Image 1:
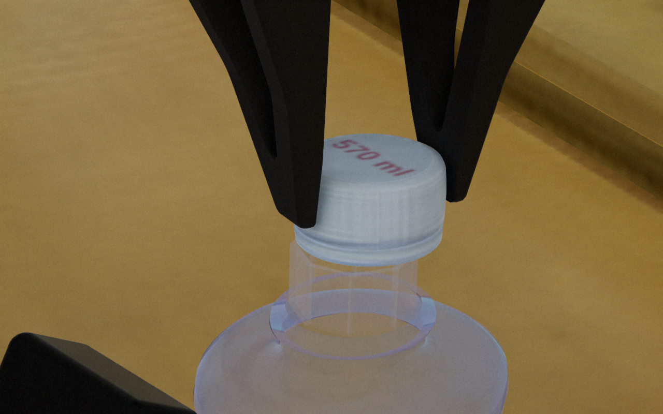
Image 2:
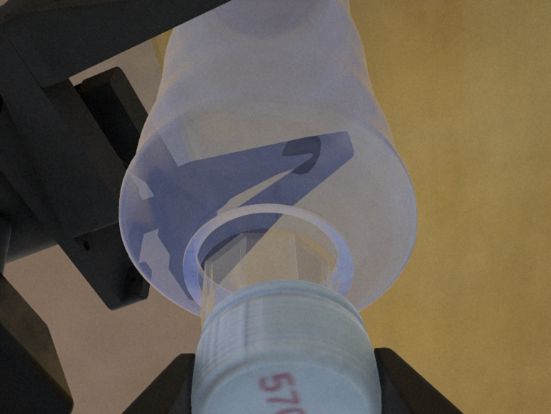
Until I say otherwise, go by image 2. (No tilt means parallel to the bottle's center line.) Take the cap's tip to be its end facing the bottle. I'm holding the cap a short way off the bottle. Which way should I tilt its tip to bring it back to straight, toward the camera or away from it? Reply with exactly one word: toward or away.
toward
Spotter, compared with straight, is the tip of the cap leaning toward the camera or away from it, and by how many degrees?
Away from the camera, 4°
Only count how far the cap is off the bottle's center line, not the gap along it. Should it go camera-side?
Yes.
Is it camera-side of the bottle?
No.
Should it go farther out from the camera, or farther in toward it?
Farther in toward the camera, 0.7 mm.
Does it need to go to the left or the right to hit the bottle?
left
